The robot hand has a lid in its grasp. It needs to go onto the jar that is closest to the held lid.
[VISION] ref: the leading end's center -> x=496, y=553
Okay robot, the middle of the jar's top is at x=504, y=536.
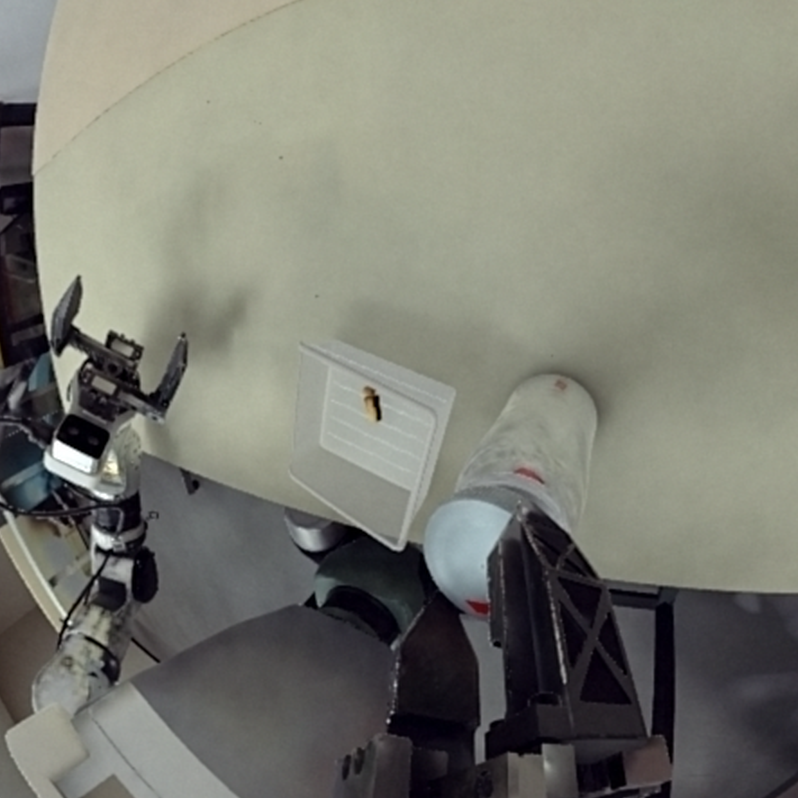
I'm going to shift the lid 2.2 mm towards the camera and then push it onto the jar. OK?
Not yet. Tilt the lid's back end 15° right and 5° away from the camera, pivoting on its leading end. Then make that move, and guide it straight on.
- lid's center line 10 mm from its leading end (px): x=482, y=567
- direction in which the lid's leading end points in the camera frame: [0.50, -0.15, 0.85]
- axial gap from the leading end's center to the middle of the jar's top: 7.5 mm
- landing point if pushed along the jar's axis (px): x=502, y=540
